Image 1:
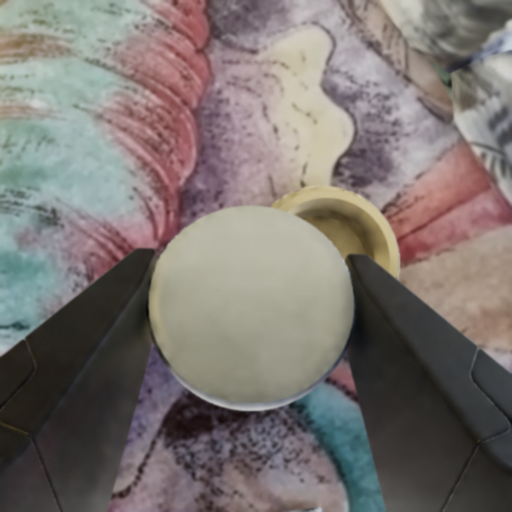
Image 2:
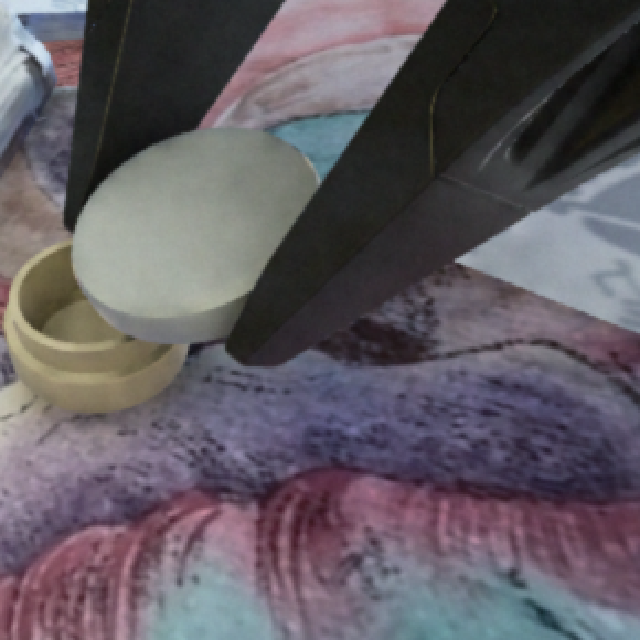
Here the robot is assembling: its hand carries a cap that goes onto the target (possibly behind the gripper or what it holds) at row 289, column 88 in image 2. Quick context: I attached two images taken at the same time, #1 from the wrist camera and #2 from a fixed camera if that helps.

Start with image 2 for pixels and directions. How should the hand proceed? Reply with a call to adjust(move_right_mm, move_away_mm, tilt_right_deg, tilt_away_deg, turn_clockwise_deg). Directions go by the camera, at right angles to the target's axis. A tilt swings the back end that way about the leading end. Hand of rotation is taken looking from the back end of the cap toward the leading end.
adjust(-19.4, 7.8, 16, 9, 0)
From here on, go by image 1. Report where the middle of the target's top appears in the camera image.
(327, 259)
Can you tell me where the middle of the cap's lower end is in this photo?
(250, 308)
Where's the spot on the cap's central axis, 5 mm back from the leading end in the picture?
(251, 301)
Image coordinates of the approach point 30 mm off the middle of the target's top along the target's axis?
(352, 248)
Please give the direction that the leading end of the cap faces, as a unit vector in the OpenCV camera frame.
[-0.04, 0.38, 0.92]
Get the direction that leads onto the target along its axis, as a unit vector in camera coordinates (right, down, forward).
[0.00, 0.07, 1.00]
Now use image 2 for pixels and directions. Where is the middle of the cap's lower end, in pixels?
(194, 246)
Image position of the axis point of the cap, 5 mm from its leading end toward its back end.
(186, 228)
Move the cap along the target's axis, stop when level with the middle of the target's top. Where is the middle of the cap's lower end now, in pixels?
(193, 309)
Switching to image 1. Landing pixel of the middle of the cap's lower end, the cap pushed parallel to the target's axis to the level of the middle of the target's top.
(251, 306)
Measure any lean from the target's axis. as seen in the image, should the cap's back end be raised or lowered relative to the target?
it should be lowered.
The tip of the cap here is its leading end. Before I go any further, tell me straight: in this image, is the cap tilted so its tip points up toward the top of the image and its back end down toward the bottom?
No
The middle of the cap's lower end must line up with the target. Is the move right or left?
Right
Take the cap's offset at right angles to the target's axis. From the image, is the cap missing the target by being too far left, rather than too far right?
Yes
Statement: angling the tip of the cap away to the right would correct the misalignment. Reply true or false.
true
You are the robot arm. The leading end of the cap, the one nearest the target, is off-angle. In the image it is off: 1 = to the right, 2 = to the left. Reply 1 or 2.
2
